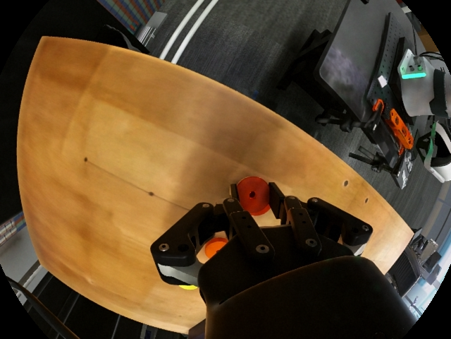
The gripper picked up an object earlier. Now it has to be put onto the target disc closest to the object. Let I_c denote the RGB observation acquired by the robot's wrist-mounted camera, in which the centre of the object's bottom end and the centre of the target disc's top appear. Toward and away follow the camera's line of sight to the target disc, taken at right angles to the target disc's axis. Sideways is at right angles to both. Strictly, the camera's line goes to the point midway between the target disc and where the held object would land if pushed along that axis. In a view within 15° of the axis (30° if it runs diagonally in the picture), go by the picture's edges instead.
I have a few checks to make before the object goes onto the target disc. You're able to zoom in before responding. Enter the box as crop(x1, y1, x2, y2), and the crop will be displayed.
crop(200, 130, 310, 240)
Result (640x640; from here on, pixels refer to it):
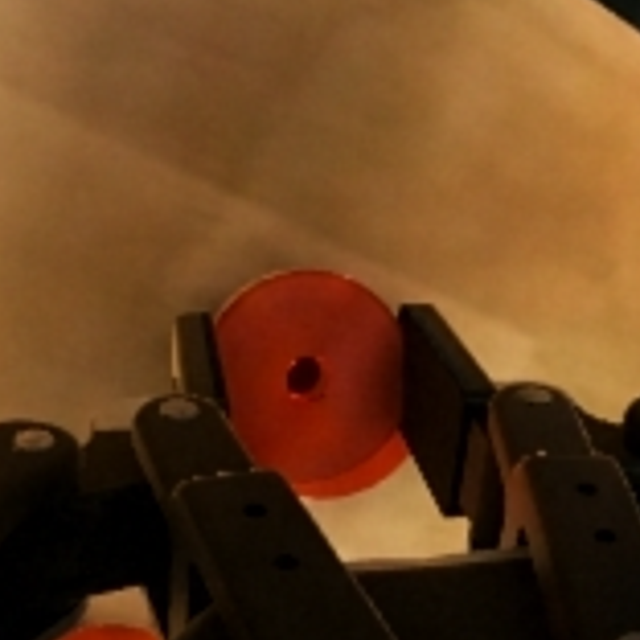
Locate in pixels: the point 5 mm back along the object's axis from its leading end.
(304, 375)
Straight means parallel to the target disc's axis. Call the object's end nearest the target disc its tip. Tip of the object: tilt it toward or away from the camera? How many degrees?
Toward, 19°
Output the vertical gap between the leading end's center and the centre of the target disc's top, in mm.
8.7 mm
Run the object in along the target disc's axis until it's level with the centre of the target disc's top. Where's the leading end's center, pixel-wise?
(289, 352)
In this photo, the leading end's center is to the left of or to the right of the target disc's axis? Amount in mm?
left, 2.3 mm
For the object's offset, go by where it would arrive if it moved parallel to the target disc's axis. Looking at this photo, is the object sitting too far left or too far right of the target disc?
It's sitting too far left.
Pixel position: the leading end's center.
(299, 372)
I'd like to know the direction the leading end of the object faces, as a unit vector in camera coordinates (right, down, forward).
[-0.02, 0.03, 1.00]
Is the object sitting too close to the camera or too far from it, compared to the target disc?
Too close
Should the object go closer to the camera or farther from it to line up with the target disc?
Farther
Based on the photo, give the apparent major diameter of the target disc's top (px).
190 px
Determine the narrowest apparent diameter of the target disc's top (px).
158 px
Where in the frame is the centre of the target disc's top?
(339, 421)
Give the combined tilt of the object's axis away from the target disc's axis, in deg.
19 deg
